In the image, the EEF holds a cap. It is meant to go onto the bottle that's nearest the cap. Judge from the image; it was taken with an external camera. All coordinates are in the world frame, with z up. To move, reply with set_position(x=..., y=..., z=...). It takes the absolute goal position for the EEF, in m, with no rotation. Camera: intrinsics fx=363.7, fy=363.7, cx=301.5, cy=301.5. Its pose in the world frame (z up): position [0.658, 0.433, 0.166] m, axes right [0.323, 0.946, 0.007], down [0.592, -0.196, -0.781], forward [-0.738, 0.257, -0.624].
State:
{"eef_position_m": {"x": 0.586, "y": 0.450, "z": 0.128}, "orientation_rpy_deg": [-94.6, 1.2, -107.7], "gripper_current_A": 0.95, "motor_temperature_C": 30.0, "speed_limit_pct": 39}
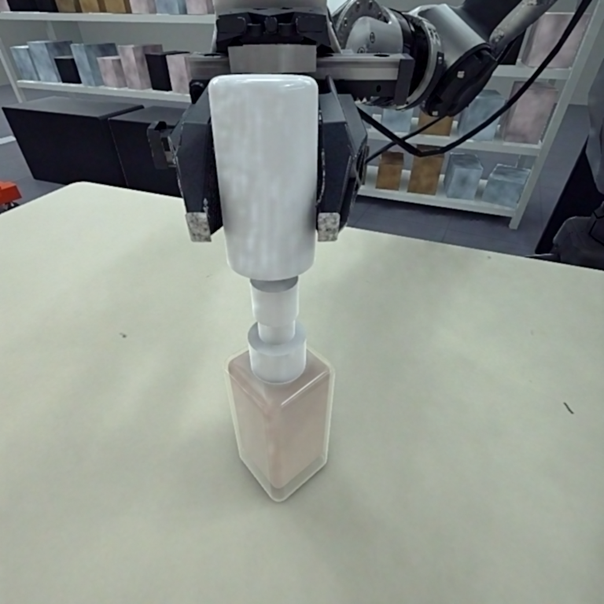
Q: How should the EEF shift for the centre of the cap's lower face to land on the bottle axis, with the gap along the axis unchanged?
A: set_position(x=0.583, y=0.451, z=0.128)
